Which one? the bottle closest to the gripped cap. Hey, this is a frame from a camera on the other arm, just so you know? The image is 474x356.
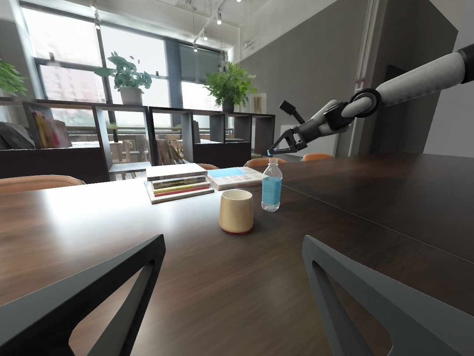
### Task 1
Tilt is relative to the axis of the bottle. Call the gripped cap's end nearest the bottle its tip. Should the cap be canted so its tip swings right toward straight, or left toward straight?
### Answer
Left
